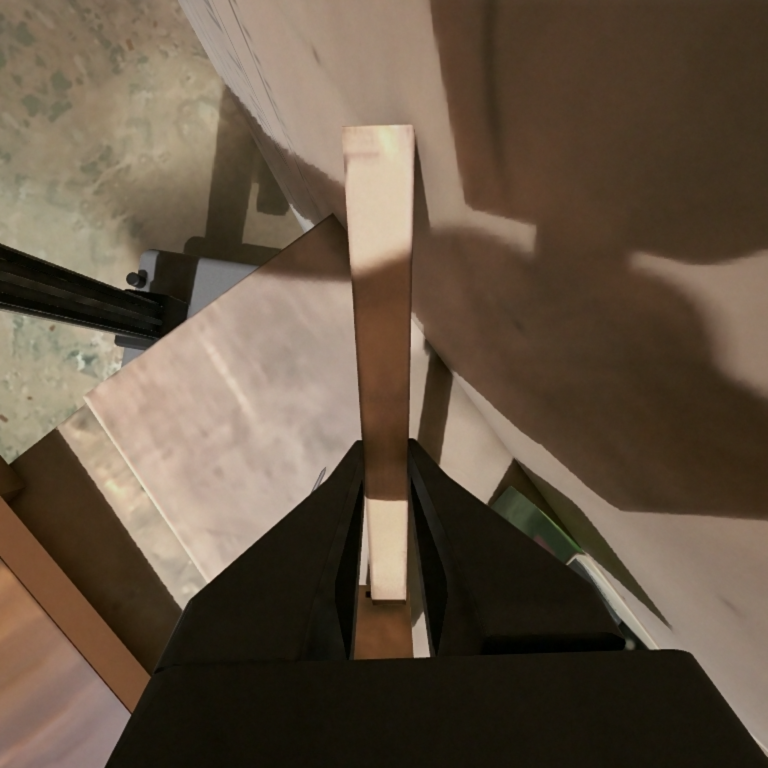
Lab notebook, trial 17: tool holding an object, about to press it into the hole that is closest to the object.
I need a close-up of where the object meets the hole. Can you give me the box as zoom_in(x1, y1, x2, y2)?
zoom_in(260, 470, 450, 660)
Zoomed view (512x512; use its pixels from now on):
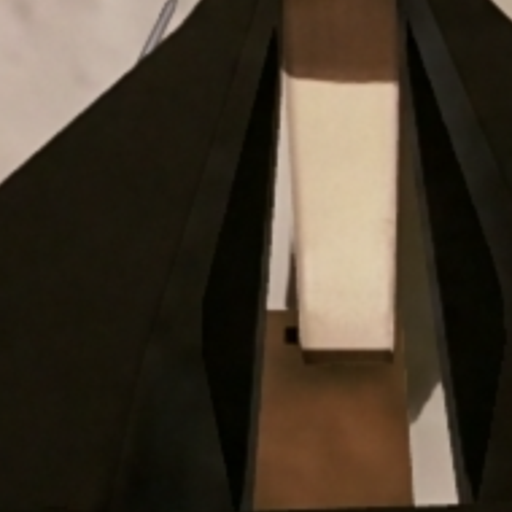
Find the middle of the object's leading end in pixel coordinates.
(347, 360)
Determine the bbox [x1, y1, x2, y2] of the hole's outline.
[282, 326, 378, 344]
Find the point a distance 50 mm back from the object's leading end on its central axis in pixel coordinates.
(344, 192)
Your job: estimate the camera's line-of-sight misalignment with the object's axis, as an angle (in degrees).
28°
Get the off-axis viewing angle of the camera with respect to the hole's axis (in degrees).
39°
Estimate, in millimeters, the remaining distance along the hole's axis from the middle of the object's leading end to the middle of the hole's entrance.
3.4 mm
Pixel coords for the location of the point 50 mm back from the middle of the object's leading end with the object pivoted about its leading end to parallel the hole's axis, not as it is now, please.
(341, 153)
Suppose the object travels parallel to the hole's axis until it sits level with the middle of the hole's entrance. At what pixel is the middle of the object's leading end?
(348, 372)
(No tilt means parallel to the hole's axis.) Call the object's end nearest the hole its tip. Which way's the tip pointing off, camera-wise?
Away from the camera.
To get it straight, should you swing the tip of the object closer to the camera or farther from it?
closer
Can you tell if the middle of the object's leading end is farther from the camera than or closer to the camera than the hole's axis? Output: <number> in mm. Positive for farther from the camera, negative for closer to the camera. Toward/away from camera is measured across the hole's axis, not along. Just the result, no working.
-8.2
